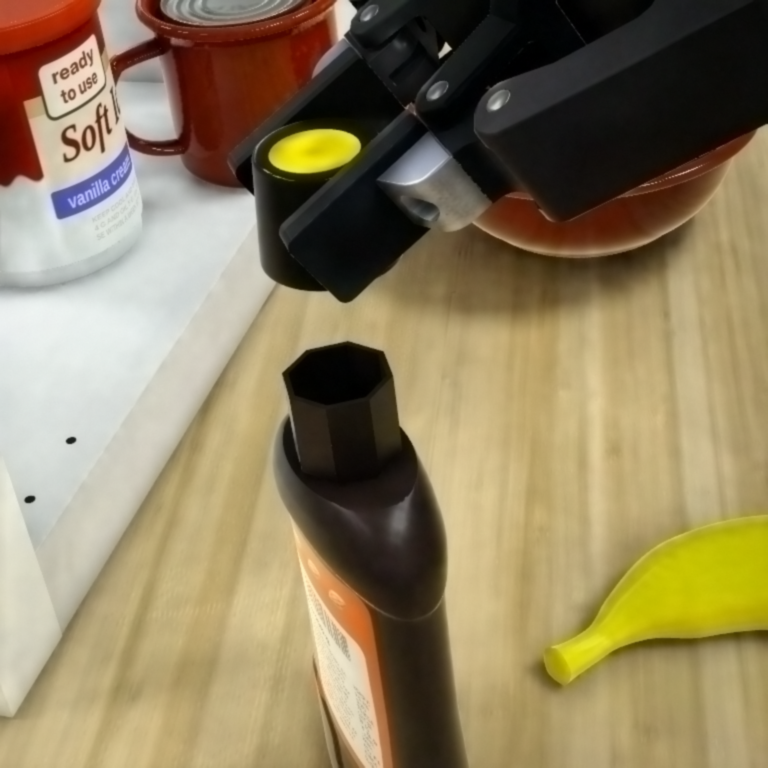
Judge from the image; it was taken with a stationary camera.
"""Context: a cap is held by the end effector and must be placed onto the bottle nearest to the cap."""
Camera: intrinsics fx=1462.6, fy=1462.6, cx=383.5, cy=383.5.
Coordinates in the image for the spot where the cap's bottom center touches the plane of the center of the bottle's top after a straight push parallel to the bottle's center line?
(349, 369)

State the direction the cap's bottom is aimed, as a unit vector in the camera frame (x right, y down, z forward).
[0.10, 0.80, 0.59]

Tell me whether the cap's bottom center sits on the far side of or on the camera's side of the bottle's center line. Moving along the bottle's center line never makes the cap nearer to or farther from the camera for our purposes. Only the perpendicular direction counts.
far side

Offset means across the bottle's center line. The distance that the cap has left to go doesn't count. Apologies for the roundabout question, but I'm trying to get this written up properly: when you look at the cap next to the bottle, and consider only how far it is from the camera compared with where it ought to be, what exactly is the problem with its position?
It's too far from the camera

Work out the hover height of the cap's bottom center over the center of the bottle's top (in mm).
32.1 mm

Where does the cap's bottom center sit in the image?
(332, 252)

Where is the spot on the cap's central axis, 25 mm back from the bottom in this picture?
(318, 151)

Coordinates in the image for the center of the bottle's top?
(337, 374)

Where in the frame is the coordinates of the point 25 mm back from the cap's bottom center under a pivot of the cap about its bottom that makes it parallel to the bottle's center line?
(317, 151)

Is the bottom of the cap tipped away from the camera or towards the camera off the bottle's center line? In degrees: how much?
towards, 1 degree

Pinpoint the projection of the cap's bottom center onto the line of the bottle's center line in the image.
(319, 257)

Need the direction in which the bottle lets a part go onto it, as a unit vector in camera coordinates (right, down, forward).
[0.10, 0.80, 0.60]
